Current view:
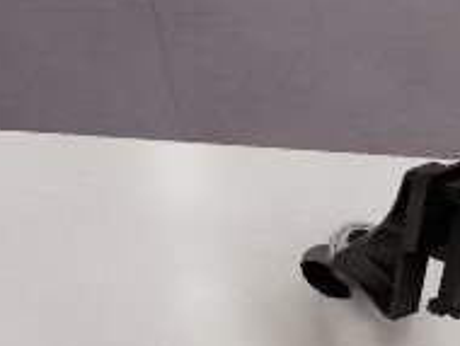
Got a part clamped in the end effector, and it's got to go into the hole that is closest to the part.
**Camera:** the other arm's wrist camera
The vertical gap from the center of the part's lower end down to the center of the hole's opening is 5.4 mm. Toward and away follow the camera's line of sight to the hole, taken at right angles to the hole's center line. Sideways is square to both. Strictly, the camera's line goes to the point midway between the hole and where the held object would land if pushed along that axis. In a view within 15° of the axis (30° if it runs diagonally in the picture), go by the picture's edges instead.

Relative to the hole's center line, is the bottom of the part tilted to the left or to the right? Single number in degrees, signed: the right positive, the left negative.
-7
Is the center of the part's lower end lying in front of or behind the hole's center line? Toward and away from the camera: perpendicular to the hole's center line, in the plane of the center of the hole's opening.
behind
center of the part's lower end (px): (356, 262)
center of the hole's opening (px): (333, 270)
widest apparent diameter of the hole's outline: 70 px
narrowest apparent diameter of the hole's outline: 49 px
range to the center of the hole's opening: 55.0 cm
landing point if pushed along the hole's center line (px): (352, 266)
